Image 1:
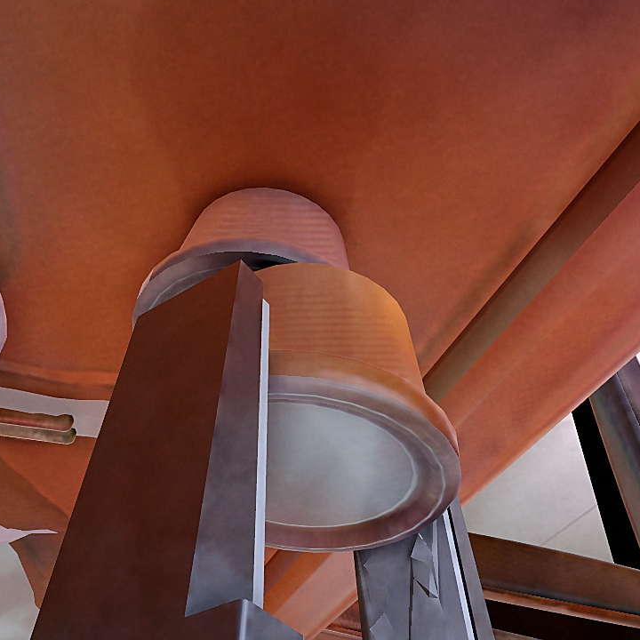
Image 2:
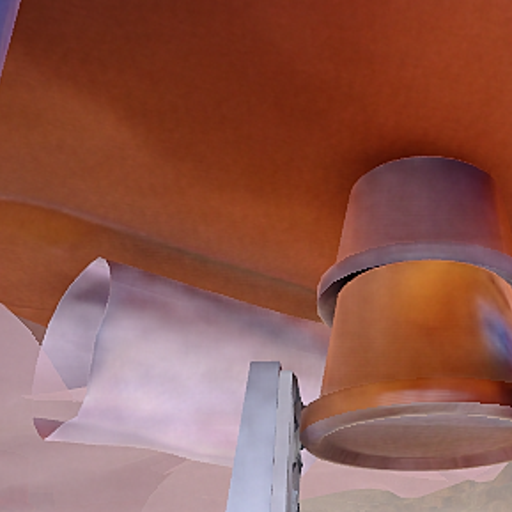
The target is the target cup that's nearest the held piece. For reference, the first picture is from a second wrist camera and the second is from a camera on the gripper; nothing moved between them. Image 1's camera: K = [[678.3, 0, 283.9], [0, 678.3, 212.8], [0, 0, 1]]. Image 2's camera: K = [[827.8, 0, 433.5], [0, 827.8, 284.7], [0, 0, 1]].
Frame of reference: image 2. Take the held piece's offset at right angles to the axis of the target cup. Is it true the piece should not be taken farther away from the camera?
No
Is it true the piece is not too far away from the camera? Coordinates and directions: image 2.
Yes
